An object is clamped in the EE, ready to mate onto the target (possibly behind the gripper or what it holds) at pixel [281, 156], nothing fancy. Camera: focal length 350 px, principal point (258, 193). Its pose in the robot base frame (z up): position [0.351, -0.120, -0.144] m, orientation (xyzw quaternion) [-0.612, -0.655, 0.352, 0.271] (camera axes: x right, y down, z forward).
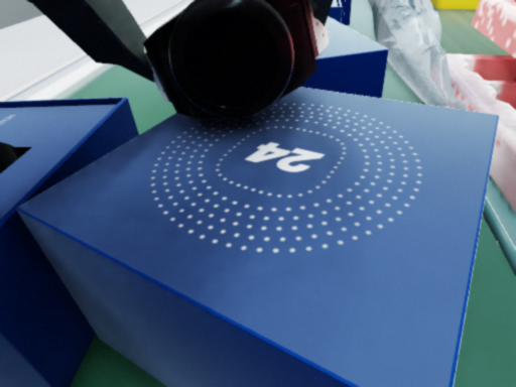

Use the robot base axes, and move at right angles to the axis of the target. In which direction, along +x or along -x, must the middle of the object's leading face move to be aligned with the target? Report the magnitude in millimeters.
+x, 20.4 mm
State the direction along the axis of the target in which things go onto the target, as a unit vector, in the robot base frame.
[0.00, 0.00, -1.00]
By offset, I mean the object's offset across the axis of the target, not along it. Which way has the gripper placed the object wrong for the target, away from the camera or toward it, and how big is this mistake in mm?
Away from the camera, 21.8 mm.
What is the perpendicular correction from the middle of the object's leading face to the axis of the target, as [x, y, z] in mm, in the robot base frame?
[20.4, 12.8, 0.0]
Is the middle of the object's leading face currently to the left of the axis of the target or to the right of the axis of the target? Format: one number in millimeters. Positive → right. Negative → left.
-10.3
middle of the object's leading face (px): (251, 113)
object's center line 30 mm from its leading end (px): (223, 35)
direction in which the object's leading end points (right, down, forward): [0.30, 0.75, 0.59]
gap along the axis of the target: 7.1 mm
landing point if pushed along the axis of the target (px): (252, 130)
